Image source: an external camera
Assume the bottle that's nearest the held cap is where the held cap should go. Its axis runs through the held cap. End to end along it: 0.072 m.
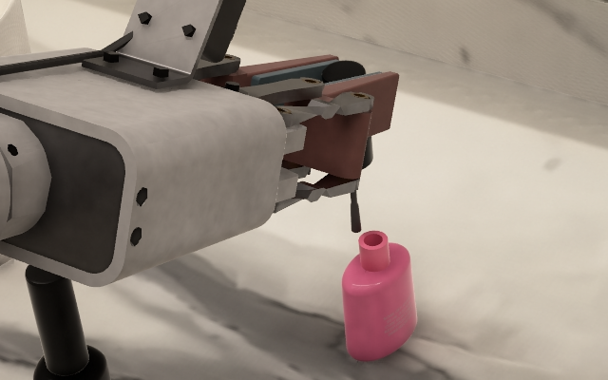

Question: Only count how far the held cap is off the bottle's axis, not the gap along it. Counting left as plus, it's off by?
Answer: 6 mm
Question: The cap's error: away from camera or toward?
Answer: Away from the camera.
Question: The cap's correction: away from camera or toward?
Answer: Toward the camera.
